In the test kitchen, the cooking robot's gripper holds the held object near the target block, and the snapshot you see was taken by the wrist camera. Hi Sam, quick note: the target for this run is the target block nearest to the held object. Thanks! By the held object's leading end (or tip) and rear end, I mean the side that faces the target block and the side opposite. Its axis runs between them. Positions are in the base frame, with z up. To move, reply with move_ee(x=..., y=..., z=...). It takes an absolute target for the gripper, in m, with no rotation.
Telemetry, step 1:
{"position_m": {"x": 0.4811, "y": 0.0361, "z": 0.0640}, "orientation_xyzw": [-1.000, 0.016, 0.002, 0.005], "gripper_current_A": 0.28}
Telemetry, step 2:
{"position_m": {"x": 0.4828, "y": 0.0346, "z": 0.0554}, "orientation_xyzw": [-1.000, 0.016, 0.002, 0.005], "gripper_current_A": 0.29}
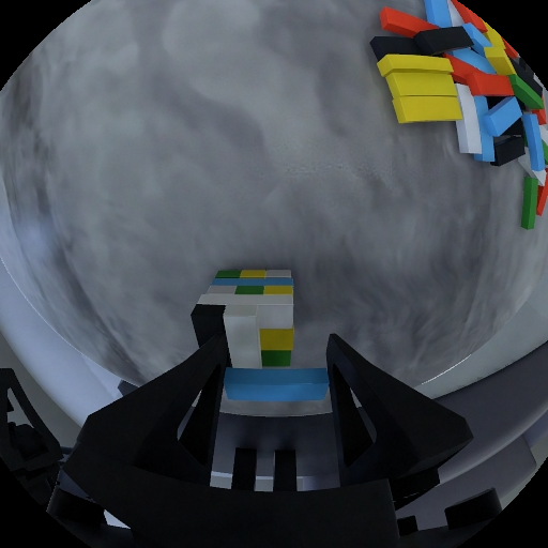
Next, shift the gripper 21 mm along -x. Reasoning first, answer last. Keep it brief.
Now at {"x": 0.4828, "y": 0.0346, "z": 0.0554}
Move by {"x": -0.0210, "y": 0.0000, "z": 0.0000}
x: 0.4828 - 0.0210 = 0.4618
y: 0.0346 + 0.0000 = 0.0346
z: 0.0554 + 0.0000 = 0.0554
Final answer: move_ee(x=0.4618, y=0.0346, z=0.0554)
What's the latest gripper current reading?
0.29 A
